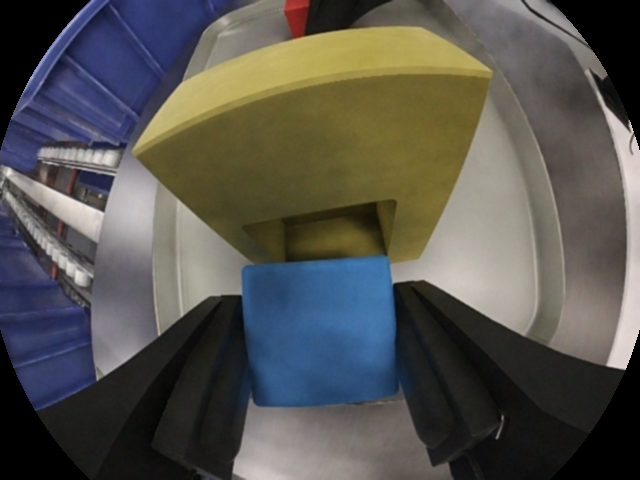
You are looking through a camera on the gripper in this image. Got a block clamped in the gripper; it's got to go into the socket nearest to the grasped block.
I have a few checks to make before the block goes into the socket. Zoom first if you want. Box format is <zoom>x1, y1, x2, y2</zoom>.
<zoom>160, 120, 510, 470</zoom>
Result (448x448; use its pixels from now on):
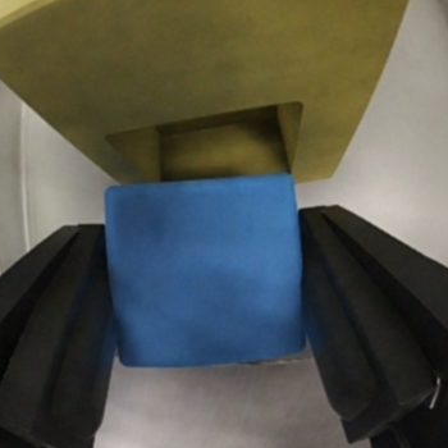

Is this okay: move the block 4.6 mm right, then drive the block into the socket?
No. Tilt the block's back end 13 degrees to the near side, pivoting on its leading end. Twist it 11 degrees counterclockwise, as seen from its back end. Then make that move, and guide it straight in.

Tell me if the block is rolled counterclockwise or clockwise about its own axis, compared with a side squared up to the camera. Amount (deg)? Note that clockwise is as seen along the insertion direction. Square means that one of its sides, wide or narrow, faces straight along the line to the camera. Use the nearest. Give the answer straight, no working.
0 degrees

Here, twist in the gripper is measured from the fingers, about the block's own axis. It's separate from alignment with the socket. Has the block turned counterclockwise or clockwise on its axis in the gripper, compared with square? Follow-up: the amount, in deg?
1 degree clockwise

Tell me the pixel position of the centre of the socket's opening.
[214, 160]

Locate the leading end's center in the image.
[198, 190]

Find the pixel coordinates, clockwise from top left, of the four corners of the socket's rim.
[101, 135], [304, 99], [290, 176], [161, 195]

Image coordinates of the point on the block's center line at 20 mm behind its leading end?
[205, 271]

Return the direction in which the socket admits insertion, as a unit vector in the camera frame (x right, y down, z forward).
[-0.08, -0.89, 0.45]

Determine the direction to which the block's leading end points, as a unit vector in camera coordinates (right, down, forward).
[-0.08, -0.97, 0.24]

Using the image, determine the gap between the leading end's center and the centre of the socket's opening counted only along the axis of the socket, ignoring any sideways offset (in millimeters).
7.6

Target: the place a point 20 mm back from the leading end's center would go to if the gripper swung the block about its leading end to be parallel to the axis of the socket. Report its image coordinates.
[205, 272]

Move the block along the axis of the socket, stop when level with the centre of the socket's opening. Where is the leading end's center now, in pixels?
[196, 162]
